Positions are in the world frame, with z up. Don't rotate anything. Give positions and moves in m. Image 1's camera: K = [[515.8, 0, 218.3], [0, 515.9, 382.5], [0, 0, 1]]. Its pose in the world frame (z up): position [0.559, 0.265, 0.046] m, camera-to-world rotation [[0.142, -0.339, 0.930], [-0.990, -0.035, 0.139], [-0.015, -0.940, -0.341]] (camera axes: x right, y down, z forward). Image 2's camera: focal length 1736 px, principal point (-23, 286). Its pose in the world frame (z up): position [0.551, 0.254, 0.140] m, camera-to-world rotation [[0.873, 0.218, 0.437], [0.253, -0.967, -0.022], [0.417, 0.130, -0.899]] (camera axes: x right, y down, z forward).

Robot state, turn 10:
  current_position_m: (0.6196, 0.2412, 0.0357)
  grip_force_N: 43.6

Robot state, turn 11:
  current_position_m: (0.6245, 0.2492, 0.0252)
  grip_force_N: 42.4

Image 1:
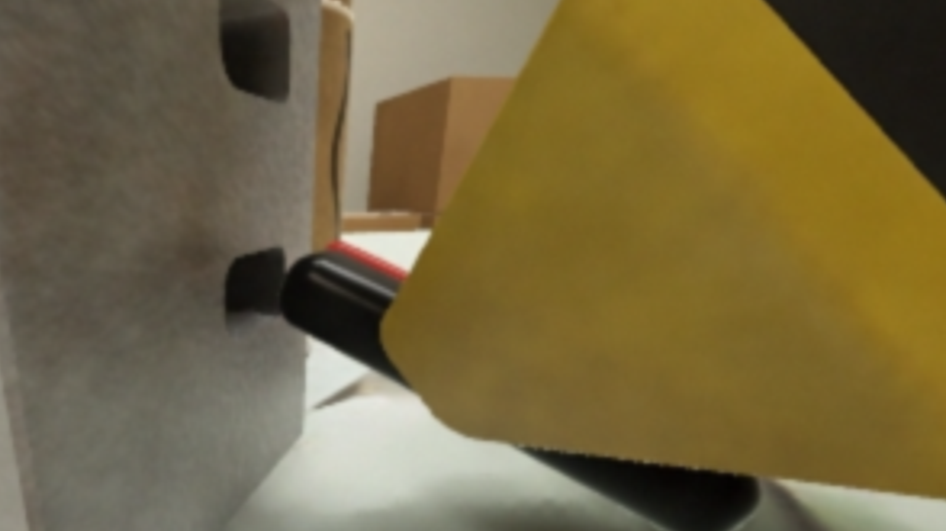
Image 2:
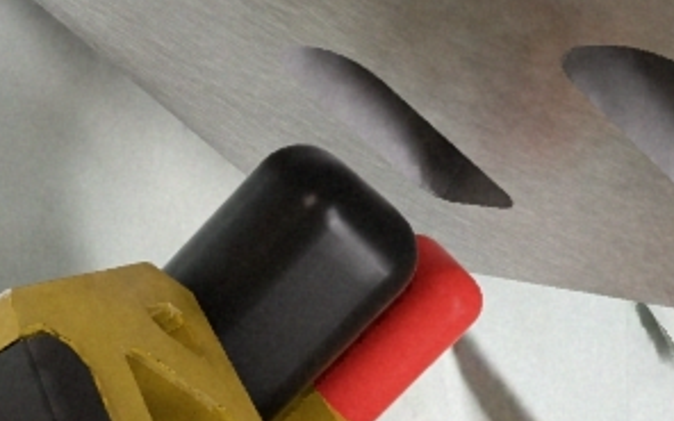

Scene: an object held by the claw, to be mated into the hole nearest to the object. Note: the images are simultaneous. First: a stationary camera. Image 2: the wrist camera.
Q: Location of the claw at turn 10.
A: (0.6196, 0.2412, 0.0357)
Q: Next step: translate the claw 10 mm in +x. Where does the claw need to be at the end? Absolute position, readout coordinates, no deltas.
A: (0.6345, 0.2492, 0.0252)
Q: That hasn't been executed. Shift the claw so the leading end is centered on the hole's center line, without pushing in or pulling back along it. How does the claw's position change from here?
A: (-0.0025, 0.0009, -0.0025)
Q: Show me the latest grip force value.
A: 42.4 N
